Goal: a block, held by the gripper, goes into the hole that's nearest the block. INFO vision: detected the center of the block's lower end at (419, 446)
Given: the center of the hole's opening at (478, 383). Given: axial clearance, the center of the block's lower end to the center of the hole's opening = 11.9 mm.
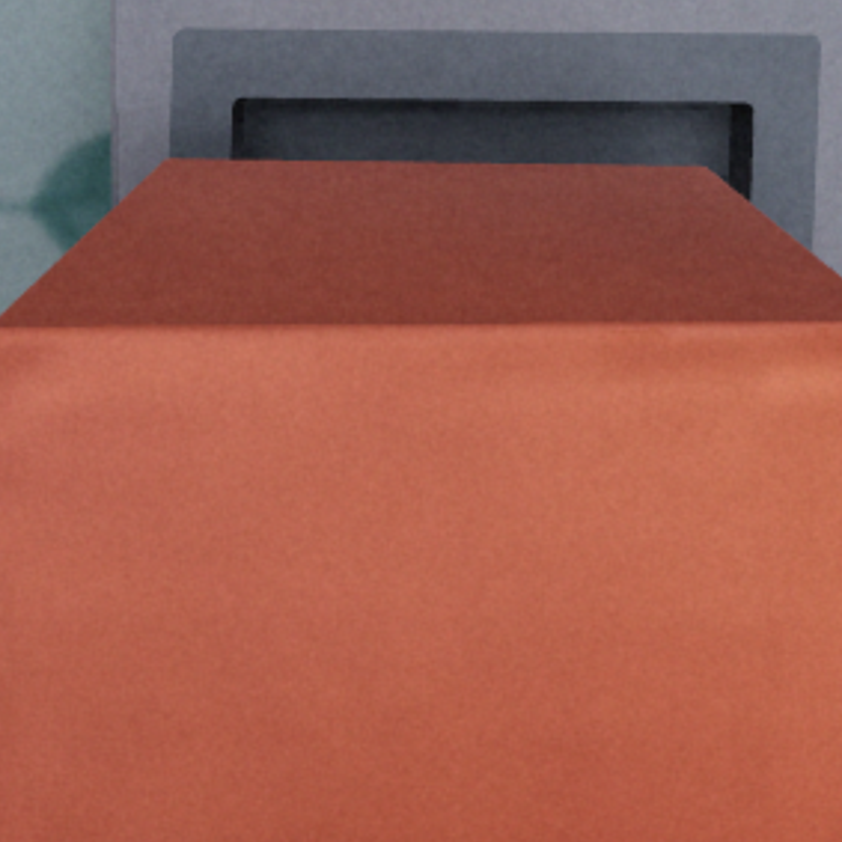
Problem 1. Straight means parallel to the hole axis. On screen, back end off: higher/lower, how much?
Lower, 7°

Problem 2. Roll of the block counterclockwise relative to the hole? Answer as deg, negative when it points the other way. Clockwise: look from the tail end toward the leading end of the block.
0

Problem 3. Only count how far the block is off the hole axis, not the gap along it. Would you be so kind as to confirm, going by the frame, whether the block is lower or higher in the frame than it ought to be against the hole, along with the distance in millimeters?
Lower, 5.2 mm

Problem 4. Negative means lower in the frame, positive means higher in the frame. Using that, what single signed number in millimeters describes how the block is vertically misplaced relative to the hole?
-5.2 mm

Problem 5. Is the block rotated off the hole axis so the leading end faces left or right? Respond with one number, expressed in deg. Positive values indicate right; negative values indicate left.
0
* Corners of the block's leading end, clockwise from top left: (139, 156), (709, 164), (676, 710), (156, 702)
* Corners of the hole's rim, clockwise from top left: (214, 96), (754, 102), (734, 660), (215, 653)
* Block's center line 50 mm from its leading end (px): (420, 667)
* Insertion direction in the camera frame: [0.00, -0.09, 1.00]
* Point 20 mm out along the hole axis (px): (486, 421)
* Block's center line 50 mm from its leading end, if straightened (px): (423, 602)
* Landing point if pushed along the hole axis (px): (419, 422)
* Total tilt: 7°
